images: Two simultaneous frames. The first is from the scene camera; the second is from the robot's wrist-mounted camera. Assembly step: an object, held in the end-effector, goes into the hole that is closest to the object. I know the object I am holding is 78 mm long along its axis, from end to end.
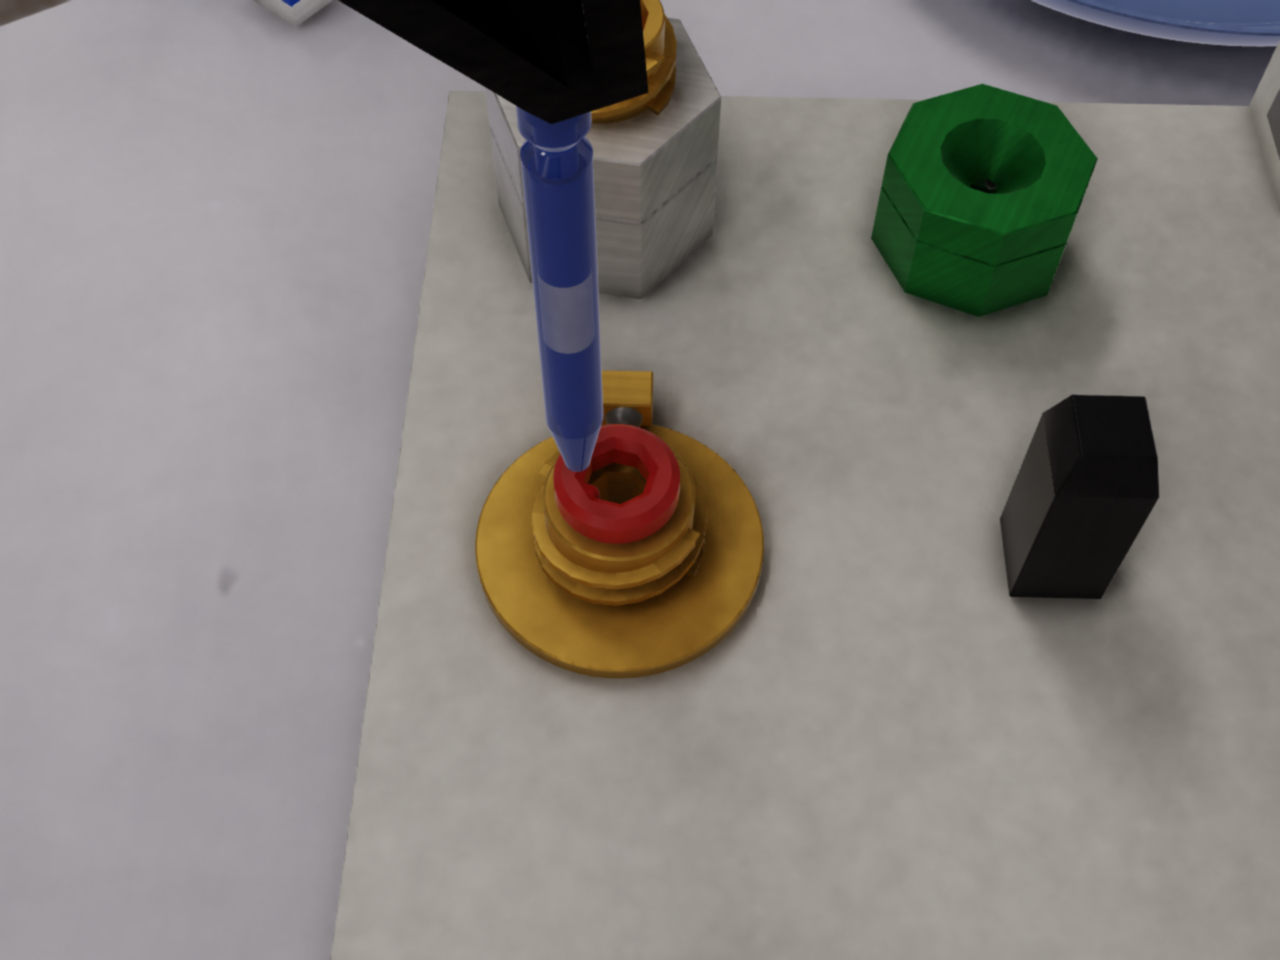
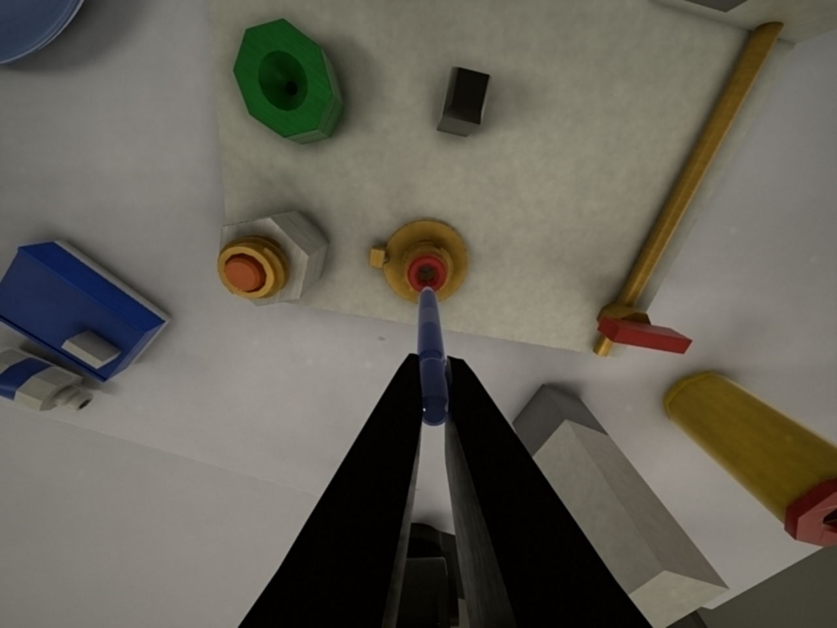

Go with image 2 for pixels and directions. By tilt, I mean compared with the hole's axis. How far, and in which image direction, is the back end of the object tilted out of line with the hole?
2° to the left

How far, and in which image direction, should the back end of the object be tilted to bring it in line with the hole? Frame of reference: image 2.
2° to the right

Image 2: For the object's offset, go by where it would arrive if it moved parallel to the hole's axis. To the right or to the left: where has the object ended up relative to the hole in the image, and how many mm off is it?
To the left, 1 mm

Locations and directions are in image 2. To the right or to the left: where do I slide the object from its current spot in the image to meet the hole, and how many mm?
To the right, 1 mm

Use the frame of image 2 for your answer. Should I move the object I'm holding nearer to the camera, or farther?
I should move it nearer.

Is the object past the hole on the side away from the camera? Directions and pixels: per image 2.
Yes

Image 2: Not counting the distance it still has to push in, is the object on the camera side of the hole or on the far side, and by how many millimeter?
On the far side, 5 mm.
